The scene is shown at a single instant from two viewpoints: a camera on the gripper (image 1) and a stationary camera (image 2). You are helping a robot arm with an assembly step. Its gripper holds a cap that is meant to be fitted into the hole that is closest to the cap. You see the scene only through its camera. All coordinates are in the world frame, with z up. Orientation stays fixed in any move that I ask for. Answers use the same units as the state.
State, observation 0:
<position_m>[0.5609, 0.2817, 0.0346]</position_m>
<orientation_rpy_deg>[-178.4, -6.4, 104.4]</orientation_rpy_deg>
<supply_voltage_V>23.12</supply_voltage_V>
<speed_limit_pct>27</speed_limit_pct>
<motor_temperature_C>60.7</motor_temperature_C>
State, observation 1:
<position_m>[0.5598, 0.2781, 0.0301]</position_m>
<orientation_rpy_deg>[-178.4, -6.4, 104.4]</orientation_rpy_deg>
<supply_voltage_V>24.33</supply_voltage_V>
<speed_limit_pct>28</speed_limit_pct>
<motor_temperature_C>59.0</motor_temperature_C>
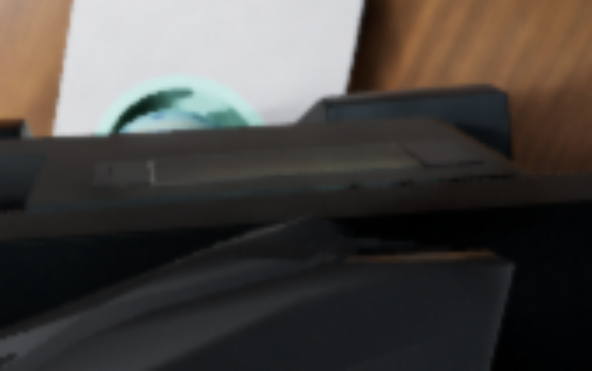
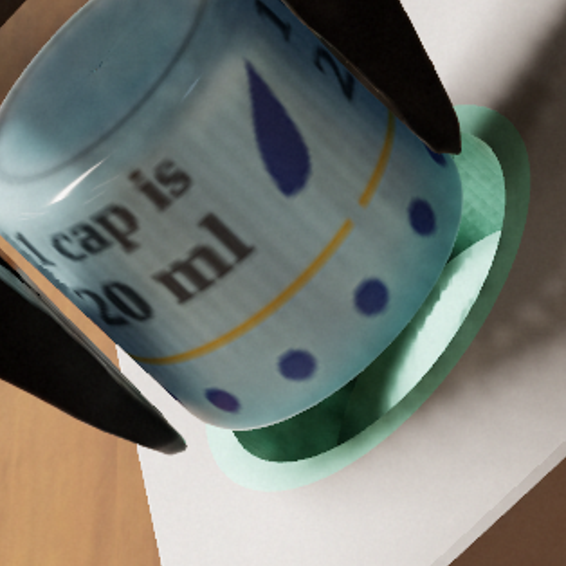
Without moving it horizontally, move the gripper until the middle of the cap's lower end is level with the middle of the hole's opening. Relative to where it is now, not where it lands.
[0.0000, 0.0000, -0.0041]
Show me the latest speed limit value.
28%
